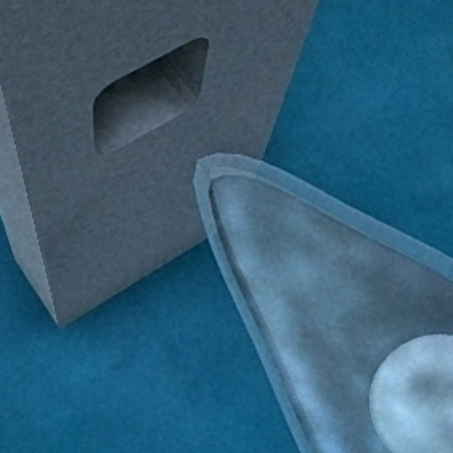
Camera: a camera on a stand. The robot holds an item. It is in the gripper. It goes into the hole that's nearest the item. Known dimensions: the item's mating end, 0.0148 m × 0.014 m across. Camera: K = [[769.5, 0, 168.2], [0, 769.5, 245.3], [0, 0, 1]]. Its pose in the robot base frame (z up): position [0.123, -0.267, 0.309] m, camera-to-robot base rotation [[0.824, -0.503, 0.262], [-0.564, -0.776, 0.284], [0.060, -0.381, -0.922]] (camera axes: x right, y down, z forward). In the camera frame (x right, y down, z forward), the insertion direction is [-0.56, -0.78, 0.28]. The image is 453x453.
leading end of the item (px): [206, 168]
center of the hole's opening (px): [150, 99]
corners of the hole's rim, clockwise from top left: [91, 93], [211, 29], [198, 104], [95, 161]
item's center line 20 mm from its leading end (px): [300, 274]
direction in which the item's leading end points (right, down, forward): [-0.61, -0.73, 0.29]
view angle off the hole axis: 64°
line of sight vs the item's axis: 71°
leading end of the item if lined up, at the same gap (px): [204, 169]
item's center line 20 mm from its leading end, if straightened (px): [292, 280]
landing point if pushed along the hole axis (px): [151, 97]

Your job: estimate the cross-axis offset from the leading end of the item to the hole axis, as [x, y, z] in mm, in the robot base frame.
[-0.2, 0.0, -0.3]

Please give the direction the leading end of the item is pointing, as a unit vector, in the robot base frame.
[-0.06, 1.00, -0.03]

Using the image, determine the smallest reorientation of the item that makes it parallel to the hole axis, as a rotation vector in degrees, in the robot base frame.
[2, 0, -4]

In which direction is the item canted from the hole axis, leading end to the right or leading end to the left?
left

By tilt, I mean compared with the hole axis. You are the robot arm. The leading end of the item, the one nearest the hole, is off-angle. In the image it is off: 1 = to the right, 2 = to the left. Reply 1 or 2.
2

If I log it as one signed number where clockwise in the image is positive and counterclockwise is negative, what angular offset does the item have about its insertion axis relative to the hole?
-19°

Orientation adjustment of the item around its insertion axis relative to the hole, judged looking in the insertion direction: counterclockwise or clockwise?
clockwise

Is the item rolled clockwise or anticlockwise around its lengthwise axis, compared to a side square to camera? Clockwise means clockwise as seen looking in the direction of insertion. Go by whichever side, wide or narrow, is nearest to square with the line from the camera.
clockwise

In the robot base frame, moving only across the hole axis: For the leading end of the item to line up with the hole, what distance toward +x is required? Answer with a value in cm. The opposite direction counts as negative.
0.0

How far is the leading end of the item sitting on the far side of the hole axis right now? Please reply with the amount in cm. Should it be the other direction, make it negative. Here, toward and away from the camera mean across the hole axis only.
0.0
